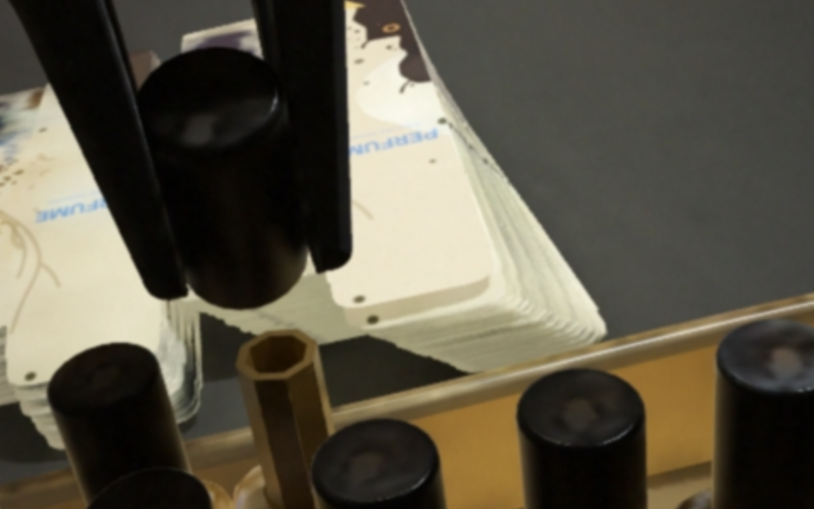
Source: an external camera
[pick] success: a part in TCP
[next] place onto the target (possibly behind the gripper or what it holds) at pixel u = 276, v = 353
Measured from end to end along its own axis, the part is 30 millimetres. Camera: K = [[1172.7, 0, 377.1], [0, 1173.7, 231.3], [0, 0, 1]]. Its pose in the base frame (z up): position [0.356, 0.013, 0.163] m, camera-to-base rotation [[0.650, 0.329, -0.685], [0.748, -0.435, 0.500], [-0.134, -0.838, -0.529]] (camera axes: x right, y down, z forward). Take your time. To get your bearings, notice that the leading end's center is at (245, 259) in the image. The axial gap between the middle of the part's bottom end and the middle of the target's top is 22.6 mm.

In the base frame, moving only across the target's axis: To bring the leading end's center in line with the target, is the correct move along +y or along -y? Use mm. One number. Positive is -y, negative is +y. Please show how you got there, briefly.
Move right ≈ 1.1 mm, along [0.48, 0.88, 0.00]
Move farther from the camera ≈ 10.0 mm, along [-0.88, 0.48, 0.00]
y: 1.1 × 0.88 + 10.0 × 0.48 = 5.8 mm
Answer: -5.8
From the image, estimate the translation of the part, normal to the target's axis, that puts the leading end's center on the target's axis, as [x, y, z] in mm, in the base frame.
[-8.2, 5.7, 0.0]
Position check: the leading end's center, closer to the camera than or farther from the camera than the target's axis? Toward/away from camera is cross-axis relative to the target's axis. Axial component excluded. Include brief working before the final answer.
Leading end at (245, 259), target at (276, 353)
Gap along the axis ≈ 22.6 mm
Pushed straight on, it lands at (278, 399)
Its miss has a component of 44.8 px closer to the camera
Scale that way ≈ 4.5 px/mm
Offset = 44.8 / 4.5 = 10.0 mm
Answer: Closer
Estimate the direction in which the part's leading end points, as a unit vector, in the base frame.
[-0.33, 0.18, -0.93]
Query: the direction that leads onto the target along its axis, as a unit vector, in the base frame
[0.00, 0.00, -1.00]
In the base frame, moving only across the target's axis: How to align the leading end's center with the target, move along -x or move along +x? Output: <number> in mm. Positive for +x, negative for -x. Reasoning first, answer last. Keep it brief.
Move right ≈ 1.1 mm, along [0.48, 0.88, 0.00]
Move farther from the camera ≈ 10.0 mm, along [-0.88, 0.48, 0.00]
x: 1.1 × 0.48 + 10.0 × -0.88 = -8.3 mm
Answer: -8.3
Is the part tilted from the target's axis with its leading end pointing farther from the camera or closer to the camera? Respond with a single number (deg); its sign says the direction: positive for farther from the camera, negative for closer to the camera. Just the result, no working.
+22
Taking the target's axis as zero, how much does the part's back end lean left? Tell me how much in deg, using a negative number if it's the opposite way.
0
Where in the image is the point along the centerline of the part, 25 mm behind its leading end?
(214, 125)
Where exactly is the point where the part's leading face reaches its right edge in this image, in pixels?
(308, 245)
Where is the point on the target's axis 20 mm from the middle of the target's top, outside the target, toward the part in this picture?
(249, 234)
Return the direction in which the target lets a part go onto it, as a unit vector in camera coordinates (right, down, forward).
[0.13, 0.84, 0.53]
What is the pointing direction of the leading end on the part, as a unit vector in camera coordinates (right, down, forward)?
[0.04, 0.59, 0.81]
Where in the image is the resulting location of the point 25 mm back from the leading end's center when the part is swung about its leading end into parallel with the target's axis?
(202, 75)
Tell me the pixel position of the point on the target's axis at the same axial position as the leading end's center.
(245, 218)
